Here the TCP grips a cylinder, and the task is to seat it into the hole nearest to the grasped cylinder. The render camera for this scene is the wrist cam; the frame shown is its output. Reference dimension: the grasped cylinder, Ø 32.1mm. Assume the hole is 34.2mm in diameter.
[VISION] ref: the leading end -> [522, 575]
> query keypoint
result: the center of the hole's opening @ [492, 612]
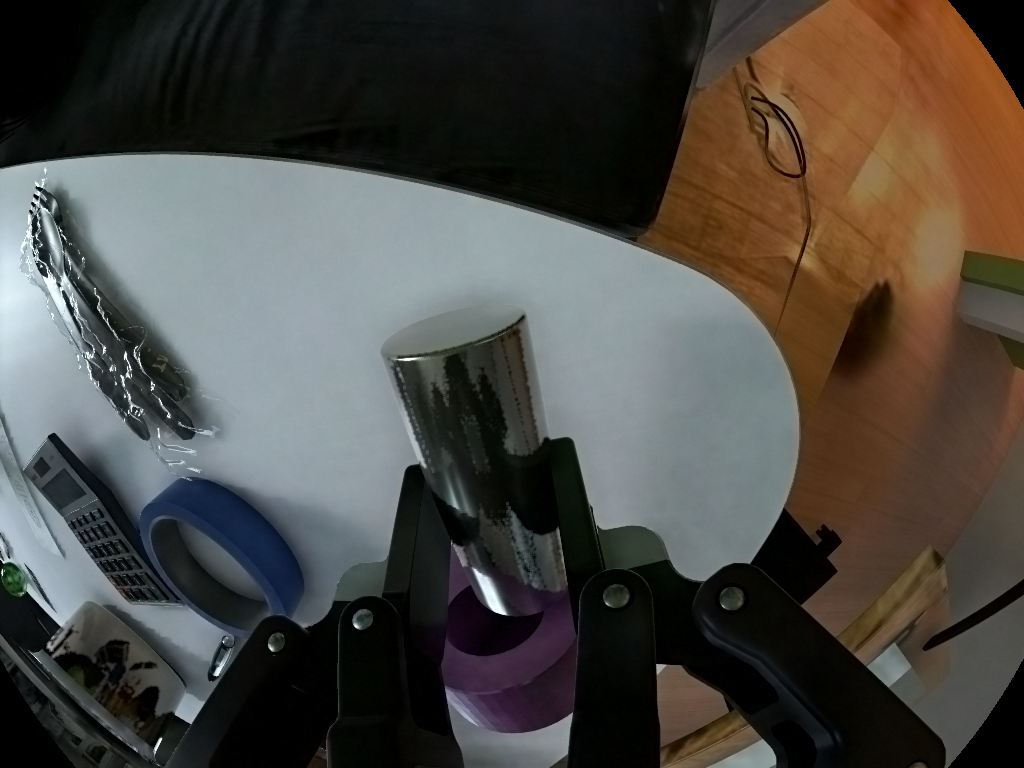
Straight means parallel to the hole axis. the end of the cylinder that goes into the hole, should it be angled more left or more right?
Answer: right
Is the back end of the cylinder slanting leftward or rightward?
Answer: It slants rightward.
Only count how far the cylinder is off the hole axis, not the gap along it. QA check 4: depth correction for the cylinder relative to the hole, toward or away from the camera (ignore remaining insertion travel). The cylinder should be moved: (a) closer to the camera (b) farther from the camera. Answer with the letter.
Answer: a
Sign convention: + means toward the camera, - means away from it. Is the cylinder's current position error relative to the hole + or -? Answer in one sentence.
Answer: The error is -.
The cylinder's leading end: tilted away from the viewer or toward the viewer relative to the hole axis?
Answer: Away
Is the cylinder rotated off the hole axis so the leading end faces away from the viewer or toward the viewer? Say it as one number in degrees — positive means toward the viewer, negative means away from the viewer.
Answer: -7
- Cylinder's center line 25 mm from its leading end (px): [506, 522]
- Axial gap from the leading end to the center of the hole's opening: 7.5 mm
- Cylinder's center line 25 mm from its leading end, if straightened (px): [498, 517]
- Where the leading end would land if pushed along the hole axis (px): [528, 590]
